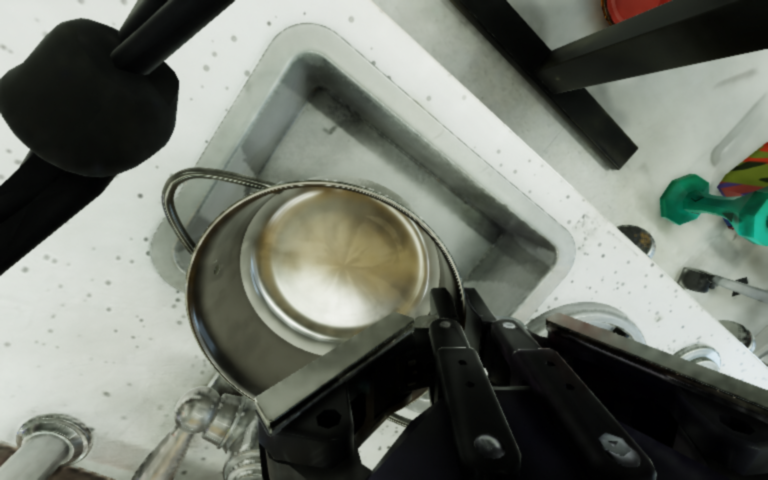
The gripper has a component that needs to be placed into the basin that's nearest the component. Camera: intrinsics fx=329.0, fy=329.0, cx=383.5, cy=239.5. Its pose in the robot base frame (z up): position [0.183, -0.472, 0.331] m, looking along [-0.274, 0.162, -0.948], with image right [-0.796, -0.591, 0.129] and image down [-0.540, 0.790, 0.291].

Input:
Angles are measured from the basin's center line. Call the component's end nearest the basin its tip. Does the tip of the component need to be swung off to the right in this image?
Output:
No.

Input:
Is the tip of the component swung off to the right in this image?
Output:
Yes.
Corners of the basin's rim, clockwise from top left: (303, 39), (564, 253), (433, 404), (164, 261)

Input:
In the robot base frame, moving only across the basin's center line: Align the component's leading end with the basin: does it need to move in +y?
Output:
No
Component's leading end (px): (343, 265)

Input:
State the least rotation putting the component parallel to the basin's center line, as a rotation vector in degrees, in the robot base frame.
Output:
[7, -5, 0]
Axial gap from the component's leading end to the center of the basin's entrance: 14.4 mm

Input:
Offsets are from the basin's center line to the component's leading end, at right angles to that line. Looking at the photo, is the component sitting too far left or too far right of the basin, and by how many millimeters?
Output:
Too far left, 25.6 mm

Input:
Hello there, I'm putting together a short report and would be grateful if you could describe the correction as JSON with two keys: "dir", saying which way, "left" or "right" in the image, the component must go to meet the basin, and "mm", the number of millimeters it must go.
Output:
{"dir": "right", "mm": 25.6}
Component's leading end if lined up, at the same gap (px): (383, 264)

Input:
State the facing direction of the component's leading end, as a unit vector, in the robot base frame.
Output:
[-0.09, -0.13, -0.99]
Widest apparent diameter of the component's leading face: 165 px
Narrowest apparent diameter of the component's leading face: 147 px

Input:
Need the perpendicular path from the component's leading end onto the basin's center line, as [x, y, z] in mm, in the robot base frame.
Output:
[-21.5, -14.7, 0.0]
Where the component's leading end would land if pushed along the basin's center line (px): (342, 257)
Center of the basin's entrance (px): (380, 257)
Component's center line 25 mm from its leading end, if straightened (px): (343, 281)

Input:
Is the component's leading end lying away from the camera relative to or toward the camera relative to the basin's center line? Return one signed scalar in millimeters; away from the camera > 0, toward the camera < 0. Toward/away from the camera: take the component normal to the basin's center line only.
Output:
-5.1

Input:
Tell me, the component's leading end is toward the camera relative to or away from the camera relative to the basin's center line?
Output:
Toward
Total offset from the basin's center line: 26.1 mm
